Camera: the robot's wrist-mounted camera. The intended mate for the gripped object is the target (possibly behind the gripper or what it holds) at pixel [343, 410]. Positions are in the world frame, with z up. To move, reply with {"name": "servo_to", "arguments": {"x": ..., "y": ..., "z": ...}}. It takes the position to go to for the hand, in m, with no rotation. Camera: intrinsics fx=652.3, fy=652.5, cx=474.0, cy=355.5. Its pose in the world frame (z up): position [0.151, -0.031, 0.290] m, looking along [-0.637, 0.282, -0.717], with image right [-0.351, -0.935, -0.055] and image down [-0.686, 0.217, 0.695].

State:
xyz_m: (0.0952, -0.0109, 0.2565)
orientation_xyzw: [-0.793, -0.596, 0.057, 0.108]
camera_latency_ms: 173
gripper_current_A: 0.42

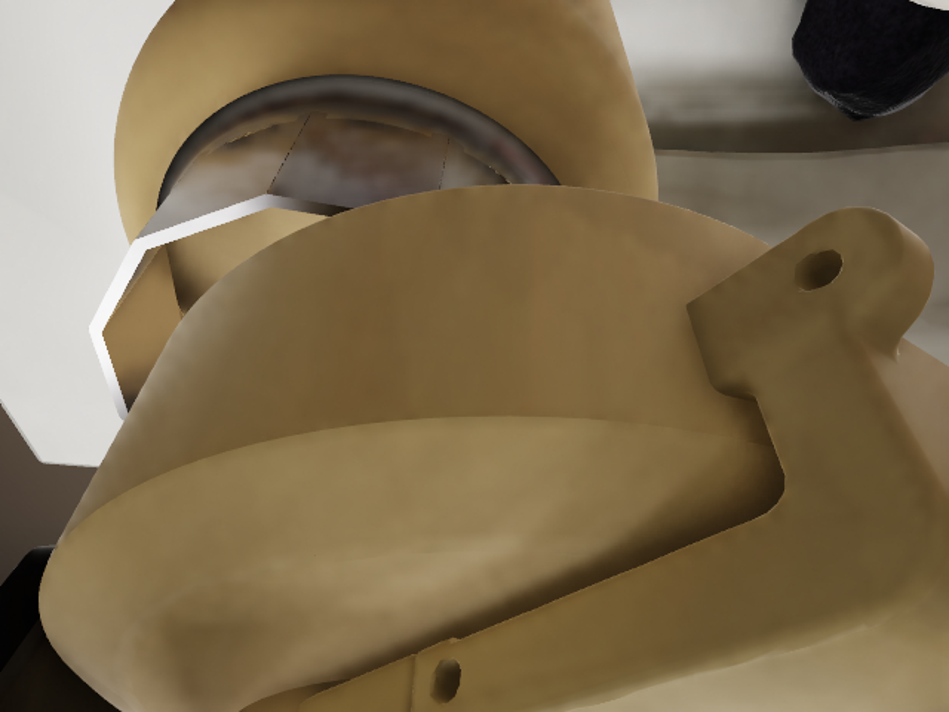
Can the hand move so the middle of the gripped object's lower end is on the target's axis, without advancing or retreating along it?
{"name": "servo_to", "arguments": {"x": 0.0947, "y": 0.0121, "z": 0.2565}}

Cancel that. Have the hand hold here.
{"name": "servo_to", "arguments": {"x": 0.0952, "y": -0.0109, "z": 0.2565}}
